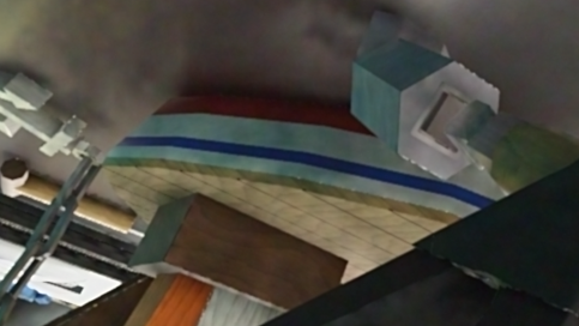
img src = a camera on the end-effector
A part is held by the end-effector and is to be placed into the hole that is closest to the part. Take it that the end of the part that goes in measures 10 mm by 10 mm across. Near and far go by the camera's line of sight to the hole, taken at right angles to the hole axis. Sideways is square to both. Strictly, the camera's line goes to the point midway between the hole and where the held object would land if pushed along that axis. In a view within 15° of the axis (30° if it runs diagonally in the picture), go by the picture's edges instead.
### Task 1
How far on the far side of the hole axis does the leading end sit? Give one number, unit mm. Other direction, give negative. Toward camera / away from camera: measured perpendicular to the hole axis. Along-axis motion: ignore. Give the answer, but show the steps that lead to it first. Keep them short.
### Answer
Leading end at [465, 126], hole at [449, 121]
Gap along the axis ≈ 2.9 mm
Pushed straight in, it lands at [460, 123]
Its miss has a component of 9.8 px further from the camera
Scale that way ≈ 4.02 px/mm
Offset = 9.8 / 4.02 = 2.4 mm
So: +2.4

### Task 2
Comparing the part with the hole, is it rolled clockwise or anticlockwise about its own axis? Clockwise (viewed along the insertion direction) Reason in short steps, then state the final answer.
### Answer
Across its leading end, its midline runs from [451, 140] to [479, 113]
Matched to the hole, that would run from [455, 143] to [475, 110]
So it's rolled about 18° clockwise
So: clockwise

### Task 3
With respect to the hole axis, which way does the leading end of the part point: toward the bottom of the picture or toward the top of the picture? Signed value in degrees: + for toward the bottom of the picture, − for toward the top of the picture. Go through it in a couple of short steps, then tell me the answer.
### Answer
Leading end at [465, 126]
30 mm back along its center line: [535, 165]
If it were straight, that would be at [532, 167]
The difference has a component of 3.8 px toward the top of the picture
At about 5.56 px/mm, that's 3.8 / 5.56 = 0.7 mm
Its back end leans asin(0.7 / 30) = 1° that way, so its leading end points toward the bottom of the picture
So: +1
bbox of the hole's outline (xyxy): [416, 87, 481, 154]
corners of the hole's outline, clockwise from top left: [443, 87], [481, 111], [455, 154], [416, 131]
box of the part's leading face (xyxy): [440, 100, 489, 153]
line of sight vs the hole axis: 27 deg
